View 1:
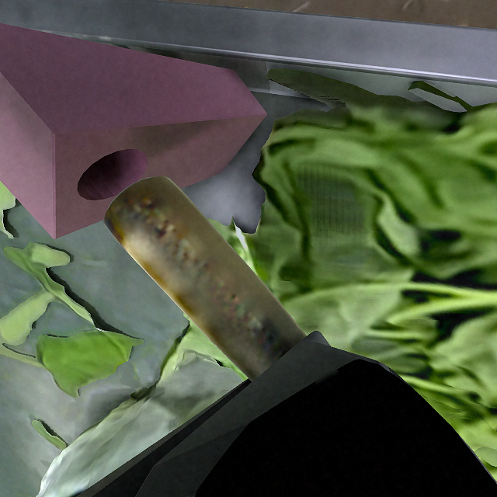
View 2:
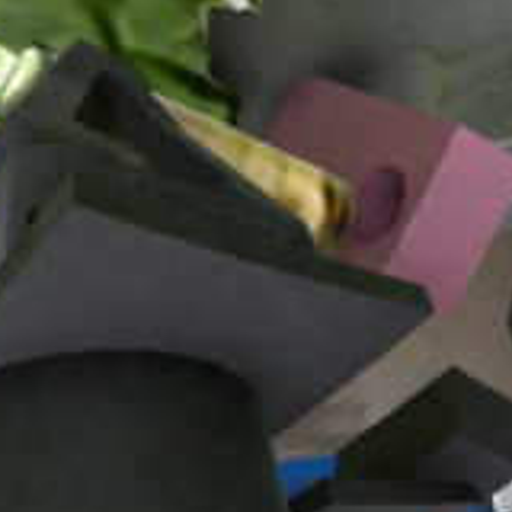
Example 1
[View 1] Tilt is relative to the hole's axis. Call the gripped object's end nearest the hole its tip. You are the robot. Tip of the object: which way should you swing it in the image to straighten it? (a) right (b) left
a

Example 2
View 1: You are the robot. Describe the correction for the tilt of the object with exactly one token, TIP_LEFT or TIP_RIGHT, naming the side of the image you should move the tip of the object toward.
TIP_RIGHT

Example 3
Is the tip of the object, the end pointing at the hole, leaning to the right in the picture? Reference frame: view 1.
No

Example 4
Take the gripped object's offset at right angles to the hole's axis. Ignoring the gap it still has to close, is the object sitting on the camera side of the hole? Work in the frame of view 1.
Yes
